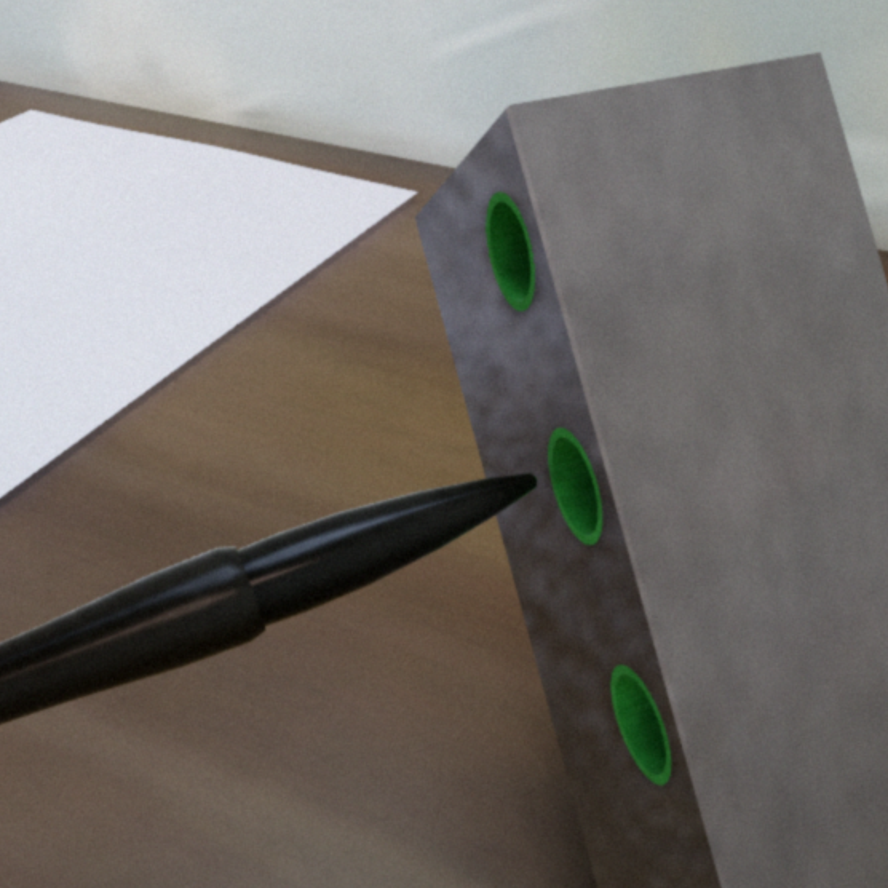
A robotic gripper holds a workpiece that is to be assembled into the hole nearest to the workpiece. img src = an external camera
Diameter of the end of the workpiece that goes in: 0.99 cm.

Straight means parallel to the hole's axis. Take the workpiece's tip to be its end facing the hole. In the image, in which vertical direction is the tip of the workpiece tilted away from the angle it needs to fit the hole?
Up
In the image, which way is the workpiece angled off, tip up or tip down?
Tip up
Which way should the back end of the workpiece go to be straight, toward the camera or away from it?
Toward the camera, by 2.8°.
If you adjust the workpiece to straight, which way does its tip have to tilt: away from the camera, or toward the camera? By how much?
Away from the camera, 2.8 degrees
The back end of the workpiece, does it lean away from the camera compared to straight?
Yes
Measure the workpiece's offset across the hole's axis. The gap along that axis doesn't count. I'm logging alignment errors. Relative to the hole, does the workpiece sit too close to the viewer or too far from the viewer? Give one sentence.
It sits too far from the viewer.
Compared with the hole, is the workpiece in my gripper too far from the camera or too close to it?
It's too far from the camera.
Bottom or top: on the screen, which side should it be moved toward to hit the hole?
bottom
